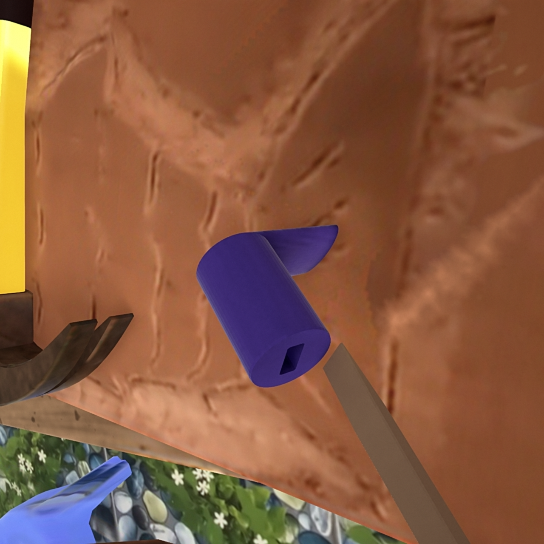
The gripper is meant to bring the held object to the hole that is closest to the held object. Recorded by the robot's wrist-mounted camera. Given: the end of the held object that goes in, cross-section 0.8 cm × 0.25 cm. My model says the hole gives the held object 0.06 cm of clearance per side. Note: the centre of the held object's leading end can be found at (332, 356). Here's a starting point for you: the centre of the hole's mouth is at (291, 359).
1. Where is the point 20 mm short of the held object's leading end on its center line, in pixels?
(384, 442)
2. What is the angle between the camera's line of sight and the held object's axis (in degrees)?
61.2
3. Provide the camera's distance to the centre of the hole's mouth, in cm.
11.5 cm
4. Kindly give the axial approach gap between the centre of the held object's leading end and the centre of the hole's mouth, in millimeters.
3
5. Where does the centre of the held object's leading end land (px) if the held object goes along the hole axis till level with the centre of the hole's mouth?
(325, 345)
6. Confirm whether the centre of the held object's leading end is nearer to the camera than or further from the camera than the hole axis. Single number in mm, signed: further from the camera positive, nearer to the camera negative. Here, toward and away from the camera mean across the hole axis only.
3
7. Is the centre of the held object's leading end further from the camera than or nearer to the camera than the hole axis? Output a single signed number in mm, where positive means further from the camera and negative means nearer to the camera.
3
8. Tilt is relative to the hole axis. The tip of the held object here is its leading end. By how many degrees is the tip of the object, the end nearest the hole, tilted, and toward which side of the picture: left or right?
2.3° to the right
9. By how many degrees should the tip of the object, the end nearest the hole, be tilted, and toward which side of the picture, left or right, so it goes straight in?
2.3° to the left
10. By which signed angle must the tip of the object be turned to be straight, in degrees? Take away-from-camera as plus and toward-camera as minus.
-4.4°
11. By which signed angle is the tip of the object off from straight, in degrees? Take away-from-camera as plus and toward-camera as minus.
+4.4°
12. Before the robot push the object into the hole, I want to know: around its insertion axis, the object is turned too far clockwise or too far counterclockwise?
Too far clockwise
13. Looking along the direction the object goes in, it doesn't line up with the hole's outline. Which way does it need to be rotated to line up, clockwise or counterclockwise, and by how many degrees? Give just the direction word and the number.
counterclockwise 16.6
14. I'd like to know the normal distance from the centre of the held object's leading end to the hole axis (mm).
8
